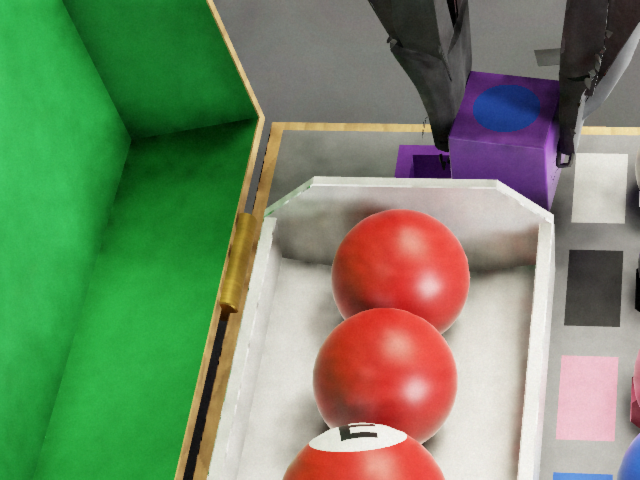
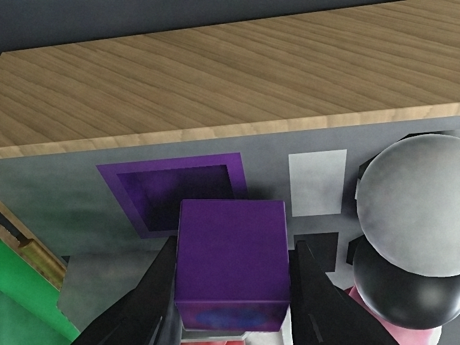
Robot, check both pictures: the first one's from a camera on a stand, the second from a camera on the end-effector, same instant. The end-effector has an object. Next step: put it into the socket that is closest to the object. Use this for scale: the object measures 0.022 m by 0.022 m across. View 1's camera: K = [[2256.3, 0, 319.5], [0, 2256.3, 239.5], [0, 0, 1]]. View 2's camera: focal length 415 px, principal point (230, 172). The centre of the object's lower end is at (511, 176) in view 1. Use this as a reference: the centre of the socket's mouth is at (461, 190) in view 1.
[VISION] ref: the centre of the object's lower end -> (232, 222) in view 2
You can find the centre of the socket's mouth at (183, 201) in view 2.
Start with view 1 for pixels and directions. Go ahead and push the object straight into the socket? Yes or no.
No. Swing the object's tail end 5° to the far side, pivoting on its leading end. Roll it 7° counterclockwise, as seen from its tail end. Move the object 11.6 mm left and 2.8 mm to the far side. Then push it straight in.
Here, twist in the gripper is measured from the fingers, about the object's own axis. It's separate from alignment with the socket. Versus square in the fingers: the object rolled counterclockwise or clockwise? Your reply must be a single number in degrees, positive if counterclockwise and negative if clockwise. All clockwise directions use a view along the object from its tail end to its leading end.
0
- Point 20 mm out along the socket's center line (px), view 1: (456, 124)
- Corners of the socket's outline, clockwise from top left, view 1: (413, 153), (520, 156), (511, 229), (400, 225)
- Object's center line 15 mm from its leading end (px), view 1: (508, 130)
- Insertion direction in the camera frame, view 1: [0.09, 0.73, 0.68]
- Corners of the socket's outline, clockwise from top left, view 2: (116, 173), (228, 164), (241, 225), (147, 231)
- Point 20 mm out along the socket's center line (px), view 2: (175, 278)
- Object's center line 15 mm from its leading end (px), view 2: (232, 285)
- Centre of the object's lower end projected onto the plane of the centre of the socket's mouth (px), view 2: (232, 201)
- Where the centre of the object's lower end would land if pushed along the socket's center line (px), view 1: (511, 196)
